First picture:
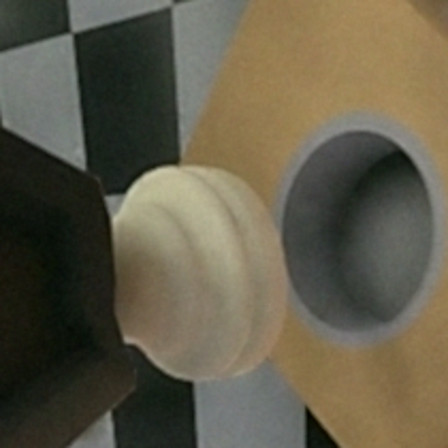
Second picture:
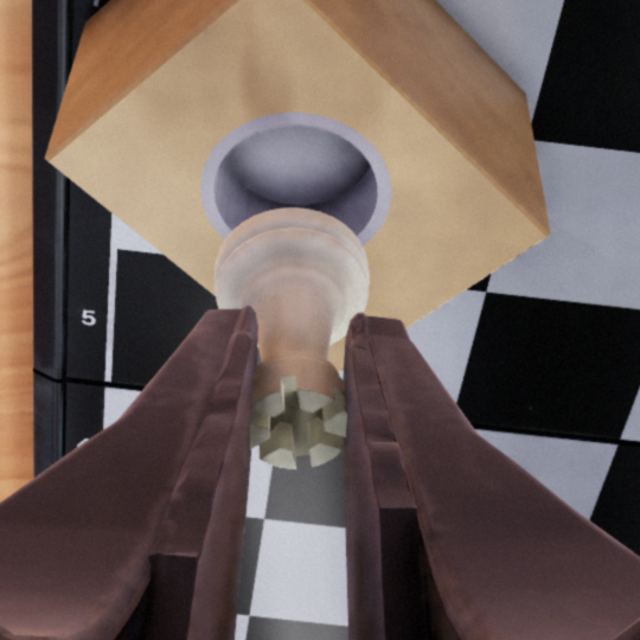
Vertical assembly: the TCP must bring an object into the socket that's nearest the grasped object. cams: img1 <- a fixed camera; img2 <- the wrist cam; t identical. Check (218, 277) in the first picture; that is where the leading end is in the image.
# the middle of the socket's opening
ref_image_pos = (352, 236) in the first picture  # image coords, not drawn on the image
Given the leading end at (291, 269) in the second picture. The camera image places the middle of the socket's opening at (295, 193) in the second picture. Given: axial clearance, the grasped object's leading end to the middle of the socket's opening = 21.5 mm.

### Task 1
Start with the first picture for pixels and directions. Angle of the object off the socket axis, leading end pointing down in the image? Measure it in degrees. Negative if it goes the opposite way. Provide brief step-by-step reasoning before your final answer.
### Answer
Leading end at (218, 277)
10 mm back along its center line: (124, 282)
If it were straight, that would be at (127, 276)
The difference has a component of 6.6 px down in the image
At about 13.11 px/mm, that's 6.6 / 13.11 = 0.5 mm
Its tail end leans asin(0.5 / 10) = 3° that way, so its leading end points up in the image
=> -3

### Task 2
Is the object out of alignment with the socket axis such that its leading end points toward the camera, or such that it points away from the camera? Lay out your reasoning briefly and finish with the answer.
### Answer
If it were straight, the object would be seen about 46° from end-on
It's seen about 49° from end-on
Its tail end leans 49 - 46 = 3° away from the camera, so its leading end points toward the camera
=> toward
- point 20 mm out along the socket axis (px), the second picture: (290, 291)
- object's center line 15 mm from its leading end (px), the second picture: (294, 351)
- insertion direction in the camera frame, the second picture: [0.04, -0.63, 0.78]
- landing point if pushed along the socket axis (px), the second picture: (297, 163)
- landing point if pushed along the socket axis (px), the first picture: (353, 279)

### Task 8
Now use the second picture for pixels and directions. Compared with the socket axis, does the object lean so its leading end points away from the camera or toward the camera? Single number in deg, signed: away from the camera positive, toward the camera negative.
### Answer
+3

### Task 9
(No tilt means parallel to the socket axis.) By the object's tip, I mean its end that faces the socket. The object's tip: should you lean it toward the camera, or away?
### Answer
toward

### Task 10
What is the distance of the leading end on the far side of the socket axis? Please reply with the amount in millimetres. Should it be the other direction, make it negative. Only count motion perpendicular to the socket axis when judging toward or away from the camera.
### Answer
-4.7

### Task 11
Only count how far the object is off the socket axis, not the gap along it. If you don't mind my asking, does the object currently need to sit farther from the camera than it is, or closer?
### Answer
farther

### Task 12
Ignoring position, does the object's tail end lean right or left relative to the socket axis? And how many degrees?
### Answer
3° right

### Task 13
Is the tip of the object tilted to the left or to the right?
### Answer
The tip is tilted to the left.
